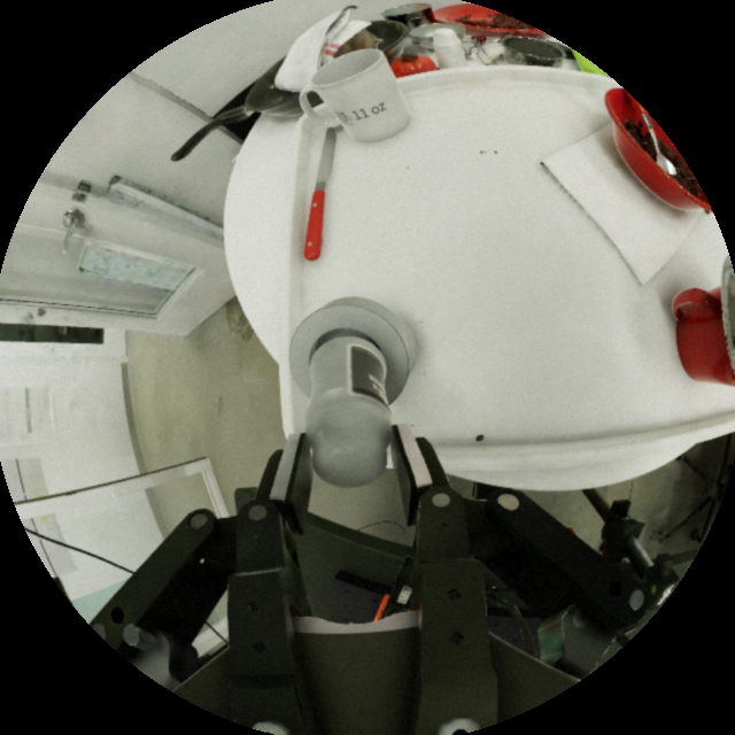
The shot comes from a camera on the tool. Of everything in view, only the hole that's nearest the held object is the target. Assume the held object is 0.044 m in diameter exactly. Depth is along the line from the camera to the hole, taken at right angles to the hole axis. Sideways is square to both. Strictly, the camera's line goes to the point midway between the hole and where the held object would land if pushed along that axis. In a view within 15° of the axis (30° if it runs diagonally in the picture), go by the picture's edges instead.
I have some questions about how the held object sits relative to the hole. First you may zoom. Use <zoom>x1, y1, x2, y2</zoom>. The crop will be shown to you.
<zoom>220, 280, 440, 500</zoom>
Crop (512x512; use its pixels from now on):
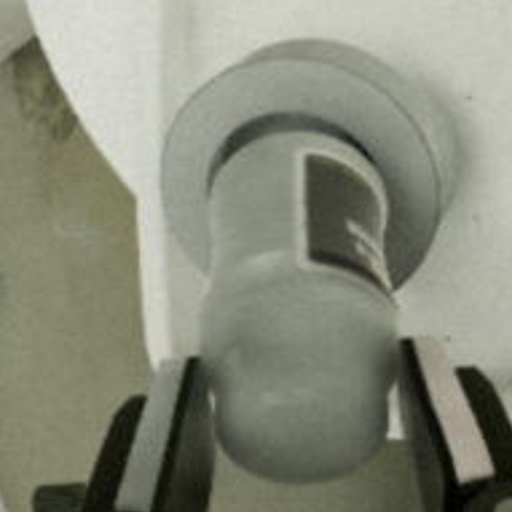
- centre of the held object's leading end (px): [297, 210]
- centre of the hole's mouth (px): [293, 200]
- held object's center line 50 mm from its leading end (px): [300, 356]
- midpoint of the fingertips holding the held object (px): [301, 379]
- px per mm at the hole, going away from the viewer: 3.4
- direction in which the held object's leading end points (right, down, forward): [-0.07, -0.52, 0.85]
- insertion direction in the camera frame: [0.14, -0.42, 0.90]
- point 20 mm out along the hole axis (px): [275, 235]
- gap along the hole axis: 9 mm
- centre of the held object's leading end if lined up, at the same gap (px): [286, 215]
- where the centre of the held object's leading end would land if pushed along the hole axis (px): [304, 195]
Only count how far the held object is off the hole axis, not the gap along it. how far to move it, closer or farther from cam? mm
farther, 3 mm
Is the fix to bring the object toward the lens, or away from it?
Away from the lens, 3 mm.
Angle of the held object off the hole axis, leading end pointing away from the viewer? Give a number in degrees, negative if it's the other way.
-1
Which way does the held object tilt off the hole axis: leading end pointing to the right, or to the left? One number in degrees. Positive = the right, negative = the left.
-13
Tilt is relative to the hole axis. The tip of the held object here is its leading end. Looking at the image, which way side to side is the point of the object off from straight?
Left
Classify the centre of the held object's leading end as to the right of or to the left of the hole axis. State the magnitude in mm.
right, 2 mm
